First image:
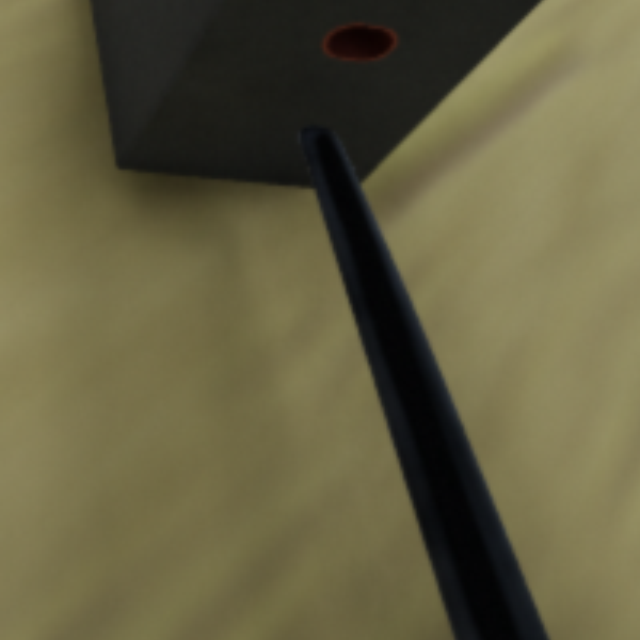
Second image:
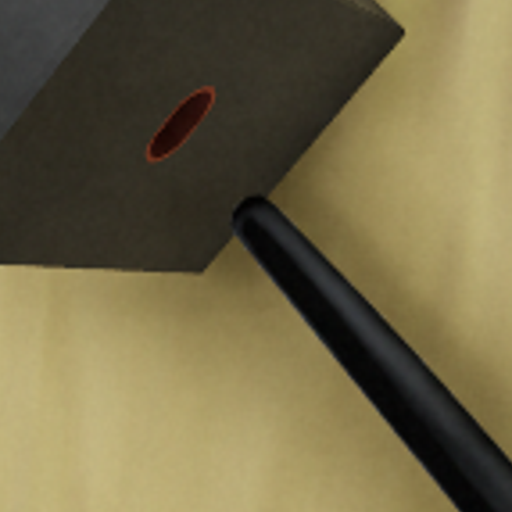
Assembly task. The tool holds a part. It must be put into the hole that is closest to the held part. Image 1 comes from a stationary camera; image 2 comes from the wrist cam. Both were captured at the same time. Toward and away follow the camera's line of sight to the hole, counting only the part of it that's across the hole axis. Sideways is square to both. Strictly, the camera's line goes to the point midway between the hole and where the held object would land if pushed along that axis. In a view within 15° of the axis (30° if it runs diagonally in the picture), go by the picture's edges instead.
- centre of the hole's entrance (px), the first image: (360, 43)
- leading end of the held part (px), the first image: (315, 127)
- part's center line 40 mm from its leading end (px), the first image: (483, 601)
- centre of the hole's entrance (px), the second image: (180, 124)
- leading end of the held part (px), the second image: (240, 203)
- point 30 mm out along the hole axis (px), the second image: (420, 375)
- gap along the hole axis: 5.7 mm
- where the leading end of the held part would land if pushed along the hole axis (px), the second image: (199, 160)
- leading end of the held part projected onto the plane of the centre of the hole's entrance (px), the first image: (299, 84)
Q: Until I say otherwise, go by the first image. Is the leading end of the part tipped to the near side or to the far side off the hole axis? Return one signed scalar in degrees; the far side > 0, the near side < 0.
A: 3
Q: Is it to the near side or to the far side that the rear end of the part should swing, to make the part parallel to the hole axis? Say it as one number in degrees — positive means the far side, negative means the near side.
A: 3
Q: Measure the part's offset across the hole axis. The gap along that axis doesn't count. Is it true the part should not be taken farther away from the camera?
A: Yes
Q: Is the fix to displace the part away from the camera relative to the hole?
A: No
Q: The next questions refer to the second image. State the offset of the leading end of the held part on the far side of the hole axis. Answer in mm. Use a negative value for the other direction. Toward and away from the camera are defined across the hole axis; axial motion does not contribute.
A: 7.8
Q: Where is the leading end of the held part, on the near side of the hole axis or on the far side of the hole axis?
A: far side
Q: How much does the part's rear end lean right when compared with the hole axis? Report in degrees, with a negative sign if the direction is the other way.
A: -3
